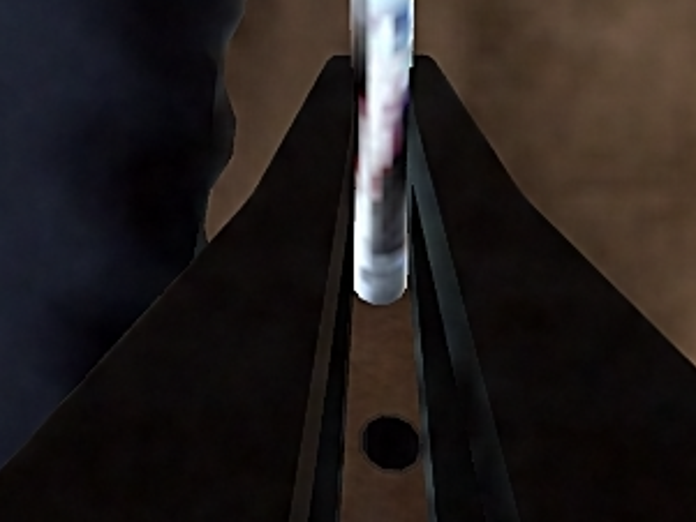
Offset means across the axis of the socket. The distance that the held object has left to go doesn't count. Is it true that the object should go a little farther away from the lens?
No
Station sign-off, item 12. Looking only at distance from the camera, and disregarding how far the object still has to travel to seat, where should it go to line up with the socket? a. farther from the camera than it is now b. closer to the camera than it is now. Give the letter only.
b
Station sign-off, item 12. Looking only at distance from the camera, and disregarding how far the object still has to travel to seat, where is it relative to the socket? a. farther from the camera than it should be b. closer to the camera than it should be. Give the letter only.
a
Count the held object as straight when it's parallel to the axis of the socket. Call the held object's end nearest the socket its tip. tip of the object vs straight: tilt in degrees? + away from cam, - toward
+12°
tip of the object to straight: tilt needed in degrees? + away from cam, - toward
-12°
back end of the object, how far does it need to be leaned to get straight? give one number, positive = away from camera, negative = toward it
+12°
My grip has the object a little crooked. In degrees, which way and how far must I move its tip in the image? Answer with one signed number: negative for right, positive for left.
3°
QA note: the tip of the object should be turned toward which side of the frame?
Left
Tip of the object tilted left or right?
Right
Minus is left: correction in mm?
3.3 mm
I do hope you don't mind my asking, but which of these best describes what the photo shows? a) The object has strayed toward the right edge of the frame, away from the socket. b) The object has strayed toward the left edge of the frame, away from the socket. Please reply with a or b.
b
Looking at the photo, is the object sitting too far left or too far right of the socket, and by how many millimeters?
Too far left, 3.3 mm
